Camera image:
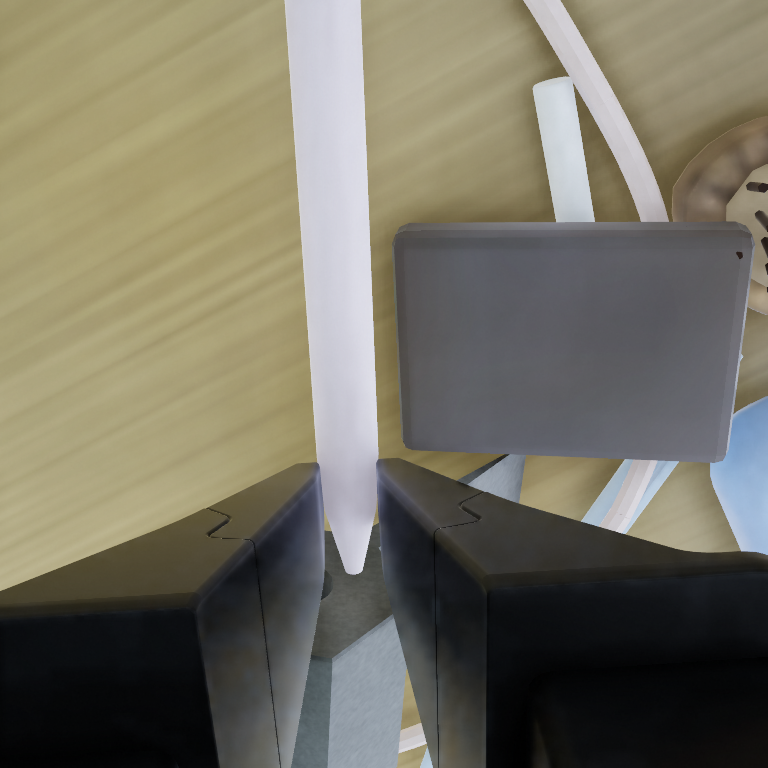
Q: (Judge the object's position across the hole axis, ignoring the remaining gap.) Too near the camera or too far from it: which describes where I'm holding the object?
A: Too near the camera.
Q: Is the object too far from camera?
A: No
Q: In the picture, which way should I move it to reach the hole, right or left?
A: left
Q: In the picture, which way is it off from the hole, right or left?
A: right
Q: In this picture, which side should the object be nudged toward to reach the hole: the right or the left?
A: It should be nudged toward the left.
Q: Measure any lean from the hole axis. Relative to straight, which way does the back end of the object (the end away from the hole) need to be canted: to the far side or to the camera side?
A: Camera side
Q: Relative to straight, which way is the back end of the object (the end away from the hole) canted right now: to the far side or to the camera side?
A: Far side
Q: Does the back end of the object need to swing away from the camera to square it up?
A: No
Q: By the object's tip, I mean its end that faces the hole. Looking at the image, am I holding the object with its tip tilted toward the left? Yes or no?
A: No
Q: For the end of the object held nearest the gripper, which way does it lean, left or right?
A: left
